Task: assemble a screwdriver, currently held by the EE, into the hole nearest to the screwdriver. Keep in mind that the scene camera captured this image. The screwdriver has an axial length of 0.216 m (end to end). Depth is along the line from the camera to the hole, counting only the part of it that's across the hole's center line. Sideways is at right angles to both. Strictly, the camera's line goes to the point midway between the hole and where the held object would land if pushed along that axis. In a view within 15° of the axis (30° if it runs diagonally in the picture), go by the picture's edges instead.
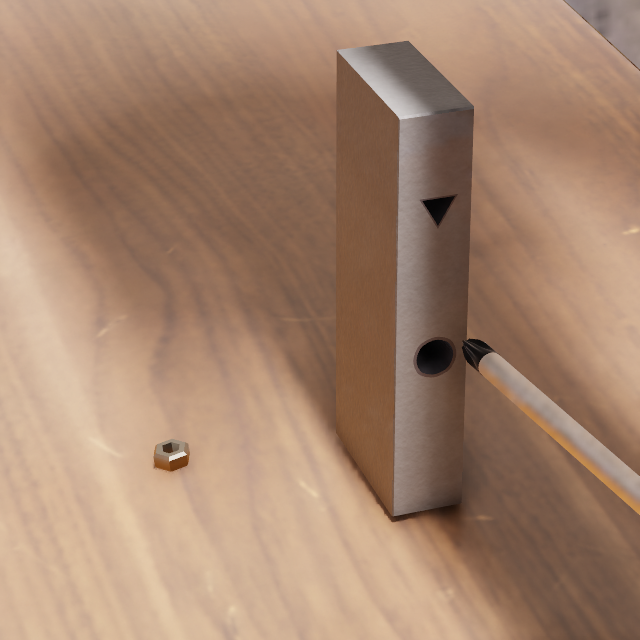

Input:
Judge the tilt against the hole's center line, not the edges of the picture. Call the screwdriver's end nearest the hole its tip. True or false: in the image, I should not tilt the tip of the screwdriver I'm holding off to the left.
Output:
True
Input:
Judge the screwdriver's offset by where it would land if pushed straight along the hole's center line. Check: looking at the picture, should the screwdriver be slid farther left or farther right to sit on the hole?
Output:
Farther left
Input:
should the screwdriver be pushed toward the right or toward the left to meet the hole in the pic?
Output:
toward the left
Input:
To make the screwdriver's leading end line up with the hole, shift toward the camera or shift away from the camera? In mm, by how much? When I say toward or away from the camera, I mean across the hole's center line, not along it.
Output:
Away, 4.7 mm
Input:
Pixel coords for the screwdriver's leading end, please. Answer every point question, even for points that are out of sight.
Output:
(466,343)
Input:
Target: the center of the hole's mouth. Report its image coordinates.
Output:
(434,357)
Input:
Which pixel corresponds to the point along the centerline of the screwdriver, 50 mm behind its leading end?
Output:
(580,444)
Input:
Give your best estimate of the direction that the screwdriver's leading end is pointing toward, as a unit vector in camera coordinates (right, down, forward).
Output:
[-0.44, -0.42, 0.79]
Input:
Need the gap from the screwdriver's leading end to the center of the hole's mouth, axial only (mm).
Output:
9.8 mm
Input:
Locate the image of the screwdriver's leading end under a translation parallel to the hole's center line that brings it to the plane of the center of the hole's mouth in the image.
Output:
(450,324)
